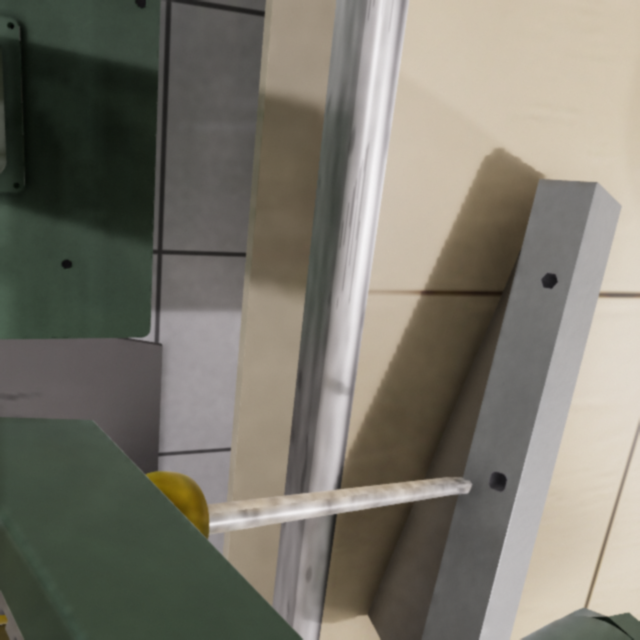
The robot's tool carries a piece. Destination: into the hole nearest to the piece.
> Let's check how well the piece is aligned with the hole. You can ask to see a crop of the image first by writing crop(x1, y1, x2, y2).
crop(400, 420, 520, 540)
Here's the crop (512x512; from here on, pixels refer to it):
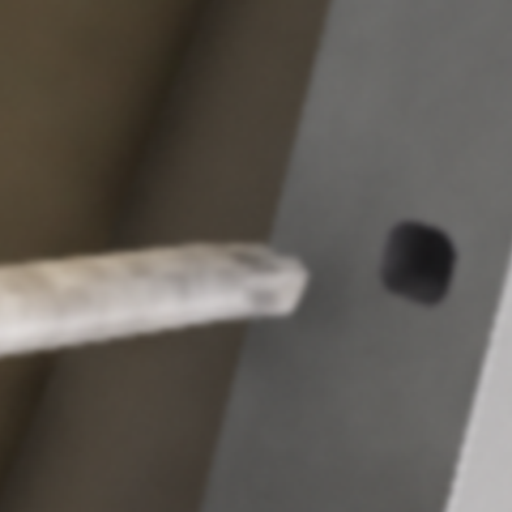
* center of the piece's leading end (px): [300, 276]
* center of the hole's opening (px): [417, 263]
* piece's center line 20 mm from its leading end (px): [179, 292]
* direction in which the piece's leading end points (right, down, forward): [0.62, 0.14, 0.77]
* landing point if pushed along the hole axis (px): [366, 270]

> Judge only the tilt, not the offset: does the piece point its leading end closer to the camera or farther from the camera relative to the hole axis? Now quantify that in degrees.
1° farther

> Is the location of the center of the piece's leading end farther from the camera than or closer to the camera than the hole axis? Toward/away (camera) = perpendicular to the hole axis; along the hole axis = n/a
farther

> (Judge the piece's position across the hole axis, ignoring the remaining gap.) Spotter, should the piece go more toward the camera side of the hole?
Yes
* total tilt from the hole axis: 1°
